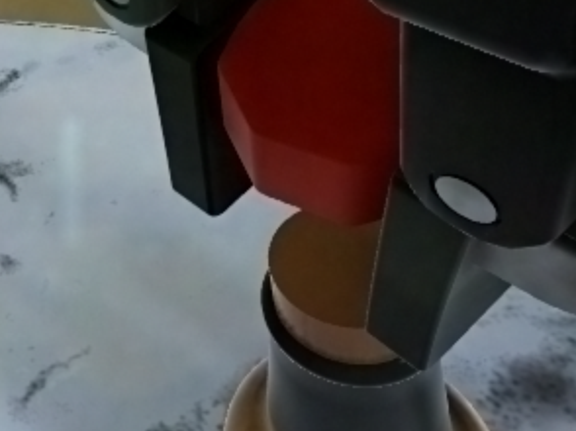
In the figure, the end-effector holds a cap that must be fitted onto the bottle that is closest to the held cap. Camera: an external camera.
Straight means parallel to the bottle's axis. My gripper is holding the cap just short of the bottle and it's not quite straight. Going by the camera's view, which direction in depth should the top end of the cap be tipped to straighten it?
Away from the camera

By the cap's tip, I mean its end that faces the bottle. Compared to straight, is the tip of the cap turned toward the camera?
No

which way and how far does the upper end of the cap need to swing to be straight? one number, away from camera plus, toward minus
+7.9°

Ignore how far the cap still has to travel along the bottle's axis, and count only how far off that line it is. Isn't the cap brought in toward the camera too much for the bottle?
Yes

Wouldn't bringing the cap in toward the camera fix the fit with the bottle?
No

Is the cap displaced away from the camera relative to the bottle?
No
